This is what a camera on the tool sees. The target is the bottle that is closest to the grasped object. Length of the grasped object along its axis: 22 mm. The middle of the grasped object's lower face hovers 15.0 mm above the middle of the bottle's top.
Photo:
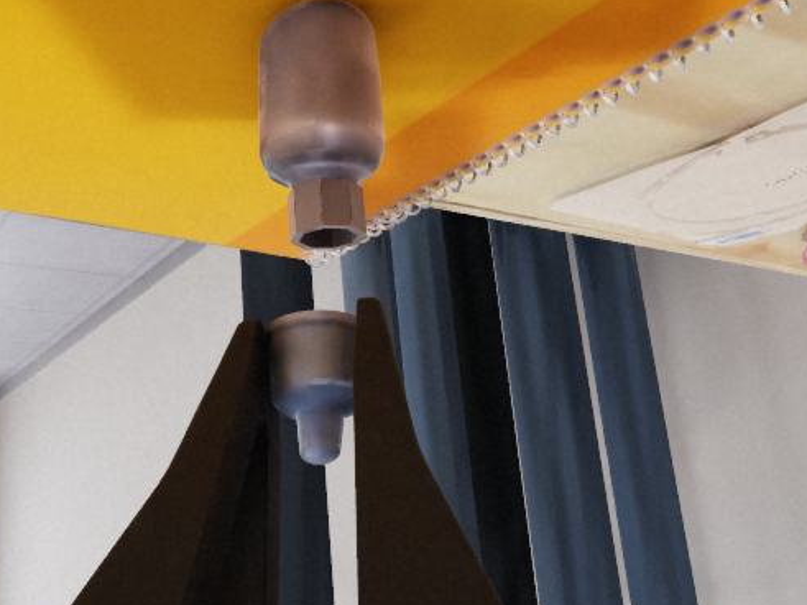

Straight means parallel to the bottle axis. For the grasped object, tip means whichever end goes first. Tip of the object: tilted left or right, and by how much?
Right by 2°
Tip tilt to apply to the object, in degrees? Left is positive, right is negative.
+2°
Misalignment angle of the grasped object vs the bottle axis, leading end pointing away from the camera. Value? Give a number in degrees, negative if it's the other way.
12
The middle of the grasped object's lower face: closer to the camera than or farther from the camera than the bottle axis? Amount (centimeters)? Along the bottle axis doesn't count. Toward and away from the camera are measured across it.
0.33 cm farther
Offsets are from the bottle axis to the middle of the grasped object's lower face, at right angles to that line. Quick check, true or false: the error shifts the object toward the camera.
False
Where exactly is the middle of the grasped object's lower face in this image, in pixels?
(316, 331)
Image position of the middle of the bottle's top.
(328, 238)
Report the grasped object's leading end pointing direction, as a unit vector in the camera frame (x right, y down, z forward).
[-0.04, -0.87, 0.49]
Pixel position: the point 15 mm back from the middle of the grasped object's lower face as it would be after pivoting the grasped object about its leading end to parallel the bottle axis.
(323, 422)
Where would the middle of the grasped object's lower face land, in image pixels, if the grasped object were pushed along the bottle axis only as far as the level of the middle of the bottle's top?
(310, 246)
